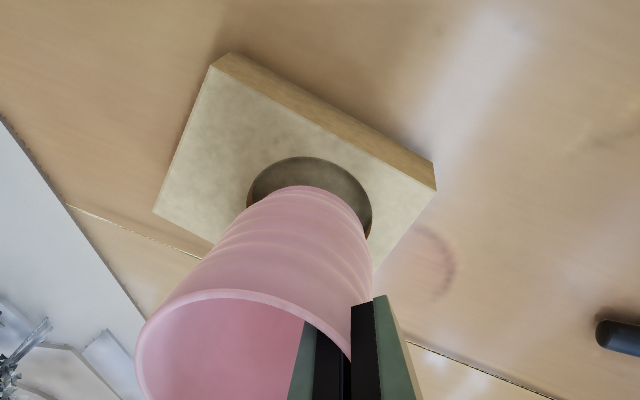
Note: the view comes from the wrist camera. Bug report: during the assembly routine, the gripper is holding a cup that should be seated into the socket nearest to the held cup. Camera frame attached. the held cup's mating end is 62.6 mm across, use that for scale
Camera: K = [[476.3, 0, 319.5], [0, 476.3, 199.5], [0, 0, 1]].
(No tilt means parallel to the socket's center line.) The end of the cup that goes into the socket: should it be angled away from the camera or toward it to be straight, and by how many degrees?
Toward the camera, 2°
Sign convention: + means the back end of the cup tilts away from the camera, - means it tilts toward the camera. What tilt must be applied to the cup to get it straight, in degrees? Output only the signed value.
+2
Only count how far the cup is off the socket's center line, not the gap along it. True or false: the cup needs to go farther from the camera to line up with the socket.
False
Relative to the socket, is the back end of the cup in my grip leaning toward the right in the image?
No
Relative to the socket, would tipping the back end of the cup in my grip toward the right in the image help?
Yes
